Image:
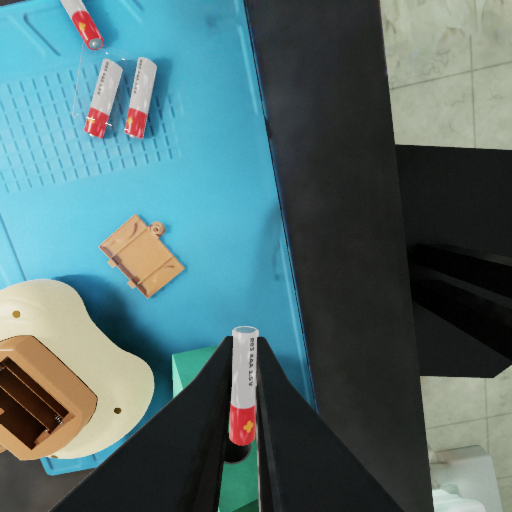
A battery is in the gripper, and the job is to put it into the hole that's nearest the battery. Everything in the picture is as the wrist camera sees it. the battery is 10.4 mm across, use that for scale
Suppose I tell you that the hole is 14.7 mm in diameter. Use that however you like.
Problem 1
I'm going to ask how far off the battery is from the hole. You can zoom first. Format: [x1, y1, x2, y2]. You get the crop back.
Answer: [110, 262, 360, 512]
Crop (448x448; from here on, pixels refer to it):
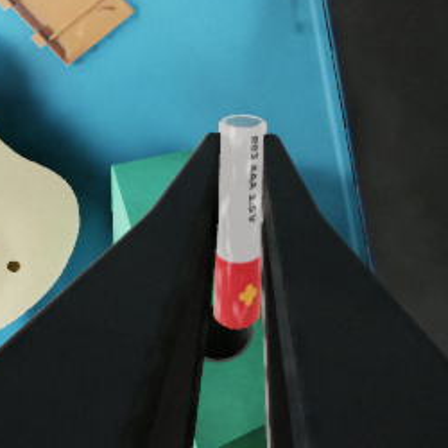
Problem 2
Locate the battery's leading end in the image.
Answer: [236, 317]
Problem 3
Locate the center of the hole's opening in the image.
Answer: [220, 330]
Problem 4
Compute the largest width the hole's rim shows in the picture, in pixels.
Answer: 60
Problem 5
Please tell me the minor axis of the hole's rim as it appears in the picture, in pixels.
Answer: 54
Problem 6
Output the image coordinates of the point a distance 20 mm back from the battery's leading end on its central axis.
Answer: [239, 228]
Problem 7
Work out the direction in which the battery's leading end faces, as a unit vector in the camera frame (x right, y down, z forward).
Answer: [-0.03, 1.00, 0.02]
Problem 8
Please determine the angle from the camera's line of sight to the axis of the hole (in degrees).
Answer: 43
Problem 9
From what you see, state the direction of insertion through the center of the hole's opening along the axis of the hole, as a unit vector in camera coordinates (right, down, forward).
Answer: [-0.04, 0.98, 0.20]
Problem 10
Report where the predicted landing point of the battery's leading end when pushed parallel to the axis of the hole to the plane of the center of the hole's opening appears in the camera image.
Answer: [235, 368]
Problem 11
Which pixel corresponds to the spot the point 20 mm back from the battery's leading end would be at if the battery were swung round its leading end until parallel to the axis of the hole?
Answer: [239, 239]
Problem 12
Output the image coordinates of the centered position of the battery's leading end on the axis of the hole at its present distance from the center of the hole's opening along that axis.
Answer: [221, 283]
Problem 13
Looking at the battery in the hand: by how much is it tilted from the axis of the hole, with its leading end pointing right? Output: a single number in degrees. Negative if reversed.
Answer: 0
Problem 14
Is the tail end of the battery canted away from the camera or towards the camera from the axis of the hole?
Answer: away
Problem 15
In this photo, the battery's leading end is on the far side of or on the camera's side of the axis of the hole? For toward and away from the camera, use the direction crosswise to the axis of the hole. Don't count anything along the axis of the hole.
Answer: camera's side
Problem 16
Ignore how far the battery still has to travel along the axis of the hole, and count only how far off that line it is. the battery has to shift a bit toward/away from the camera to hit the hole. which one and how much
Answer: away, 9.6 mm
